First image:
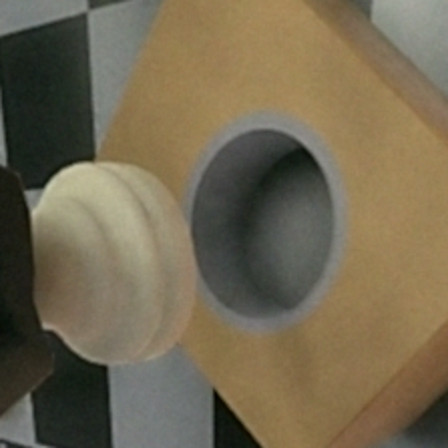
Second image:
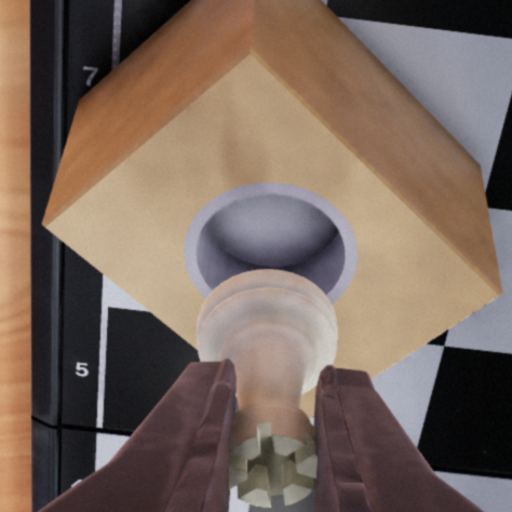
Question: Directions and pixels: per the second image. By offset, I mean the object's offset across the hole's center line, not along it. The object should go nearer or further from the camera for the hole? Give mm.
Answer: Further, 4.7 mm.

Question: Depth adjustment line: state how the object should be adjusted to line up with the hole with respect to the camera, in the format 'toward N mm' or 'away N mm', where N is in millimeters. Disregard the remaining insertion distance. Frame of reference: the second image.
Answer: away 4.7 mm

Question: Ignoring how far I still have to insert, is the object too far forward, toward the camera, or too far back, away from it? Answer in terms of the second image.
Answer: It's too far forward.

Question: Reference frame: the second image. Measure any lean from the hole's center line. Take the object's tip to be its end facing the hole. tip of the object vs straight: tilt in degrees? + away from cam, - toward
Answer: +3°

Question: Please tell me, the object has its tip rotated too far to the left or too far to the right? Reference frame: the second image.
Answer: Too far to the left.
